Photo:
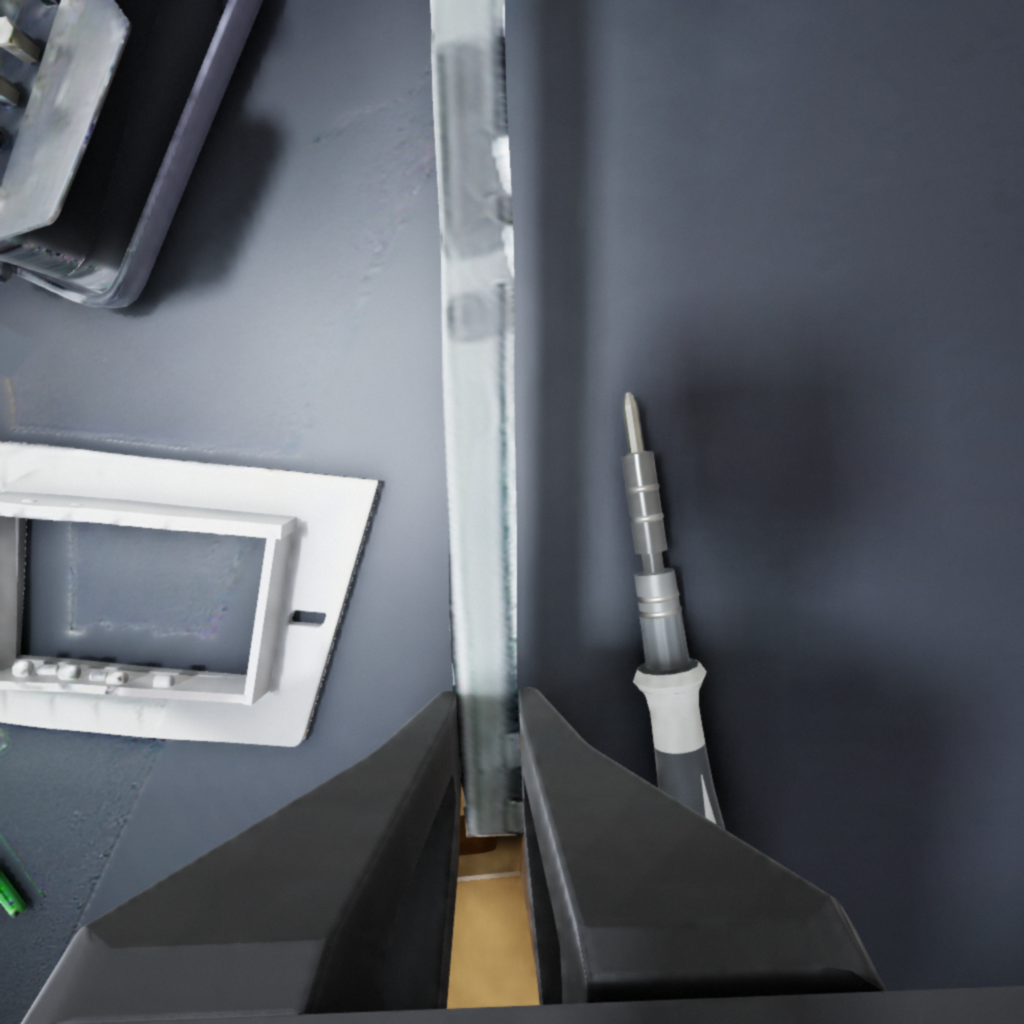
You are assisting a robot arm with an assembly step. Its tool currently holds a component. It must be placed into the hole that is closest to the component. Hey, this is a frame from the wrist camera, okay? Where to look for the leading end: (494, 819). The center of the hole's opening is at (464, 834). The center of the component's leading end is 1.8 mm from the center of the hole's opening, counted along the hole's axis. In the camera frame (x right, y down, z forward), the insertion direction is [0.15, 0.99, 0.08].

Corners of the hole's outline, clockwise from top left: (436, 818), (502, 811), (495, 852), (423, 859)
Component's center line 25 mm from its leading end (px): (489, 686)
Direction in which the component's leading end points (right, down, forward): [0.03, 0.99, 0.15]
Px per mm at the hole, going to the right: 5.6
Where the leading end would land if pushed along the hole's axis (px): (496, 829)
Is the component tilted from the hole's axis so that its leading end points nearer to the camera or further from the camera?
Further
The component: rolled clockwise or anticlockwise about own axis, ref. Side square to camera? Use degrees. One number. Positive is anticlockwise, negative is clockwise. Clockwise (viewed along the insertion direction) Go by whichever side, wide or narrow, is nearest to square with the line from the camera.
-0.5
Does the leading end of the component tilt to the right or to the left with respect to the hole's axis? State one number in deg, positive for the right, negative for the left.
-5.9
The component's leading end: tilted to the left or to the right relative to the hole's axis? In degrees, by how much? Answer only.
5.9 degrees left
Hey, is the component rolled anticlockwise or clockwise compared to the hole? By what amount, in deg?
5.6 degrees anticlockwise
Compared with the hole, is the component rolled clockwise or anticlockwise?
Anticlockwise
